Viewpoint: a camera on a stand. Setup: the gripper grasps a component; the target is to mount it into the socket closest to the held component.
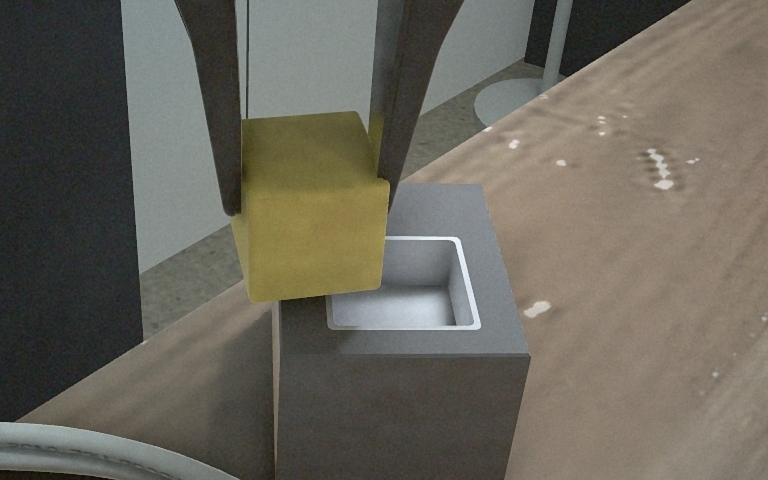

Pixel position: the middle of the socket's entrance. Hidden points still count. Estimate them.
(397, 280)

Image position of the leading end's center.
(303, 256)

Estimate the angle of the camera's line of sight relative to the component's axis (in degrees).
50.3

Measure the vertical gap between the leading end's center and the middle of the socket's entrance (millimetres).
5.0

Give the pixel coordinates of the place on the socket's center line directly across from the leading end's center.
(400, 260)

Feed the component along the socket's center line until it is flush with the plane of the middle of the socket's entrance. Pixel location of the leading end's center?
(302, 276)

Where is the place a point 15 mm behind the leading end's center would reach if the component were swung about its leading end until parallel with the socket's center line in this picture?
(306, 192)

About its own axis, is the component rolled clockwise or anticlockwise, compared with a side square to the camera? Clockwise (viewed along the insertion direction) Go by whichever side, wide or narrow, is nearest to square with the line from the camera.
anticlockwise

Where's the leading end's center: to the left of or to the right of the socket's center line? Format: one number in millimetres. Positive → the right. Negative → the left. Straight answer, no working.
-18.8

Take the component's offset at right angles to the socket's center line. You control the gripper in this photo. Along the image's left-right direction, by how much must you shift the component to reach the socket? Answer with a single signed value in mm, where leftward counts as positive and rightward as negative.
-18.8 mm

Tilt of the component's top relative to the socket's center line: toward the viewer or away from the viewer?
toward

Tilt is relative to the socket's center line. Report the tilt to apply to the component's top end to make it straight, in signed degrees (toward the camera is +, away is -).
-1.8°

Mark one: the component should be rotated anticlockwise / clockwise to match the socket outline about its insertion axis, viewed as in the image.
clockwise

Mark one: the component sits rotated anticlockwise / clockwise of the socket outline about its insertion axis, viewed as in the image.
anticlockwise

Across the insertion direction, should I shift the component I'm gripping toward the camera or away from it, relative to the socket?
I should shift it away from the camera.

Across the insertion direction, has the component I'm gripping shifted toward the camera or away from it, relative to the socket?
It has shifted toward the camera.
